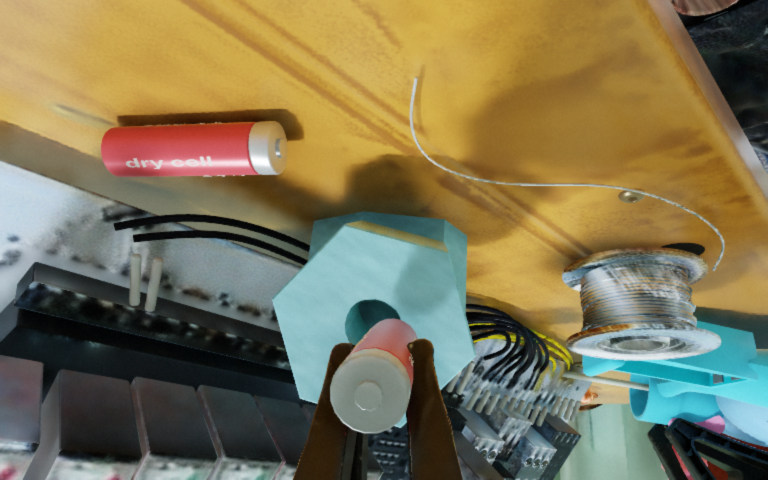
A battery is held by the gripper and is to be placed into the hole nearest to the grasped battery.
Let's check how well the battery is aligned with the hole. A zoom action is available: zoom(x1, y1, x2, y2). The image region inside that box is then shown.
zoom(250, 250, 470, 470)
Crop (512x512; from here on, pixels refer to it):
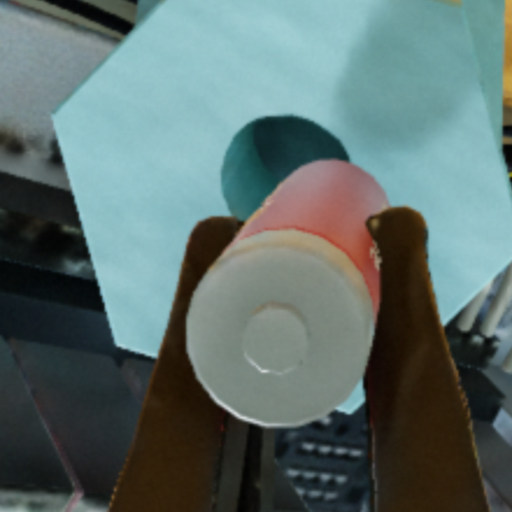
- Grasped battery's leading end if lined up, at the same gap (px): (280, 190)
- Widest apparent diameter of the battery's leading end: 123 px
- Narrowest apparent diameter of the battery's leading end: 120 px
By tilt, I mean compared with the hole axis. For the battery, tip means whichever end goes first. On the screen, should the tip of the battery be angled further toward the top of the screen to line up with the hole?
Yes
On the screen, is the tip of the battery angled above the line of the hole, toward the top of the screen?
No
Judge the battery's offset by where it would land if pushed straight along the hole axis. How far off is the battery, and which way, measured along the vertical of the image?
3.4 mm toward the bottom
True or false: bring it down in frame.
False
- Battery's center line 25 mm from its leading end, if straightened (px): (315, 286)
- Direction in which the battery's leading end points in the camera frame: [0.10, 0.02, 0.99]
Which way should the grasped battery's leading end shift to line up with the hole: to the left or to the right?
Left
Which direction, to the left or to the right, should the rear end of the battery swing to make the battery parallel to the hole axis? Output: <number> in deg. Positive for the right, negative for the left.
1
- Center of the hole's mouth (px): (285, 179)
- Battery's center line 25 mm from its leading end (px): (310, 264)
